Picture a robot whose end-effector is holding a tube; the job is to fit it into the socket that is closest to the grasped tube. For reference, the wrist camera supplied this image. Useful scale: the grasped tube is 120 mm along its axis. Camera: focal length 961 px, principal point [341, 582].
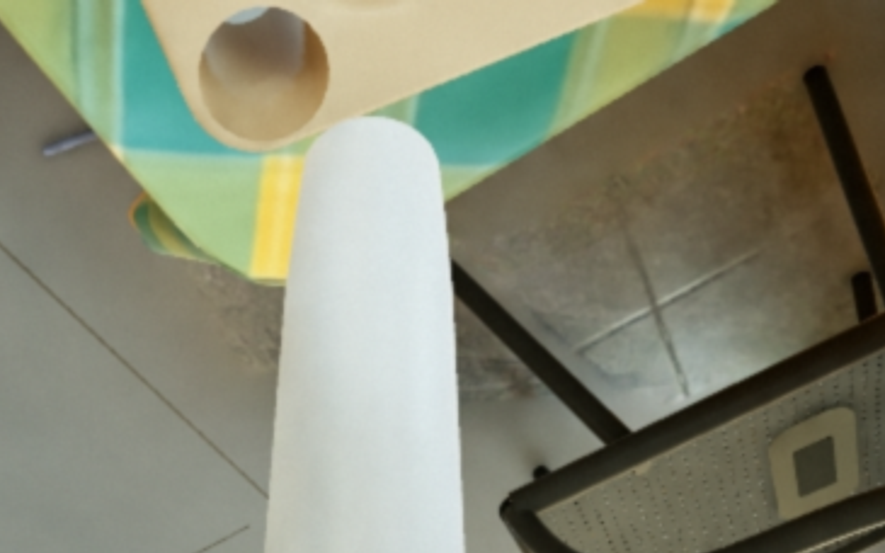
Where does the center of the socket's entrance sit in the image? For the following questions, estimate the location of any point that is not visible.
[264, 77]
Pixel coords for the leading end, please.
[370, 175]
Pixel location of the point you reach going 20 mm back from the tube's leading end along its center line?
[368, 310]
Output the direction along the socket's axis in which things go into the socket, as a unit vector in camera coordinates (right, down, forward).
[-0.18, -0.79, 0.59]
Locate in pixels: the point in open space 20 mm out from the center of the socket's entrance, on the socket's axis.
[287, 163]
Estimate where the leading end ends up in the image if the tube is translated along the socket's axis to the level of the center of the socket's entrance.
[333, 71]
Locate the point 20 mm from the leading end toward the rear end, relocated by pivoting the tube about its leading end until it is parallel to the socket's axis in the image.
[410, 285]
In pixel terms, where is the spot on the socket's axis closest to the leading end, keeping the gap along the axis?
[292, 181]
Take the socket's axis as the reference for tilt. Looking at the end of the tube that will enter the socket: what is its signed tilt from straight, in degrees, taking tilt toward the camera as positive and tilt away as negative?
5°
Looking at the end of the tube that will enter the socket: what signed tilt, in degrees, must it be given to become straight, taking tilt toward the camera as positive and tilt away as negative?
-5°
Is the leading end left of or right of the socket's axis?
right
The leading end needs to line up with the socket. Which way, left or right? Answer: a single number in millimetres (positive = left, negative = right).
8.4
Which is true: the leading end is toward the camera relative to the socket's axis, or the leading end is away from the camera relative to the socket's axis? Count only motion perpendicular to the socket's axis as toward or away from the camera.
away
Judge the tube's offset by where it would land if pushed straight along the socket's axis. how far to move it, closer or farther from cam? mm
closer, 2.5 mm
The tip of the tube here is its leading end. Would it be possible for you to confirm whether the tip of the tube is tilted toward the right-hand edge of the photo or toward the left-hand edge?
It is tilted toward the right-hand edge.
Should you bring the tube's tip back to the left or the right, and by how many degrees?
The left, 14°
